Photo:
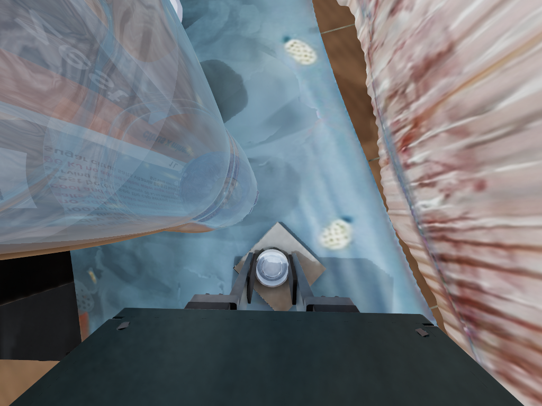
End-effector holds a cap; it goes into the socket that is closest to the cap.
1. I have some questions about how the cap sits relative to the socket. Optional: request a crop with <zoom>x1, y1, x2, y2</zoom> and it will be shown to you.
<zoom>220, 200, 320, 300</zoom>
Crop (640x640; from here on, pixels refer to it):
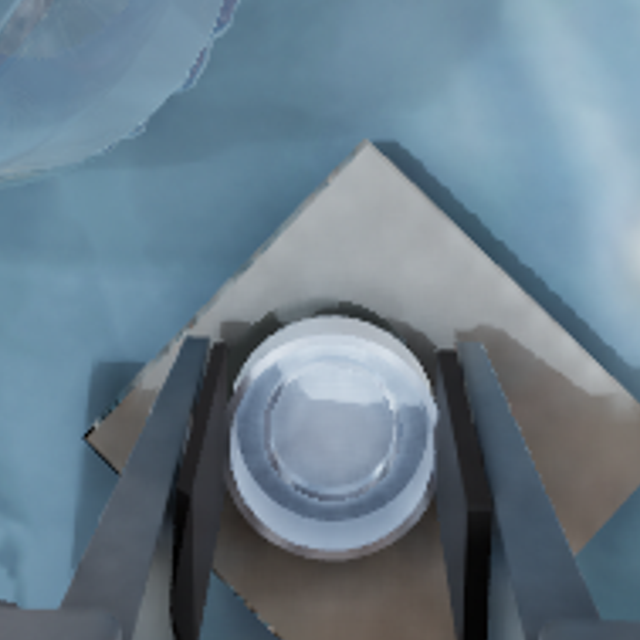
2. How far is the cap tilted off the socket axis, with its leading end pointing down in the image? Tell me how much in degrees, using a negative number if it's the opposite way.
-4
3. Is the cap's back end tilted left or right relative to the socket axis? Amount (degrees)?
0°
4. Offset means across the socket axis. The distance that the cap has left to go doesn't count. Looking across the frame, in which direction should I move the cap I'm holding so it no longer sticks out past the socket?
To the left.
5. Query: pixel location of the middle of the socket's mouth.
(322, 406)
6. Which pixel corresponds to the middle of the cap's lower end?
(332, 419)
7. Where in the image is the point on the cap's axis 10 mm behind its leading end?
(332, 442)
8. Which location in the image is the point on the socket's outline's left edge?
(216, 406)
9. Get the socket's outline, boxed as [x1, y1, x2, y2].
[216, 298, 428, 516]
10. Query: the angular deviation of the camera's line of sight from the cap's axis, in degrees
19
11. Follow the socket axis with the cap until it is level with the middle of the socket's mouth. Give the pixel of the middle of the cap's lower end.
(332, 410)
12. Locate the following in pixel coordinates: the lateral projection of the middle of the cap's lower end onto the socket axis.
(321, 415)
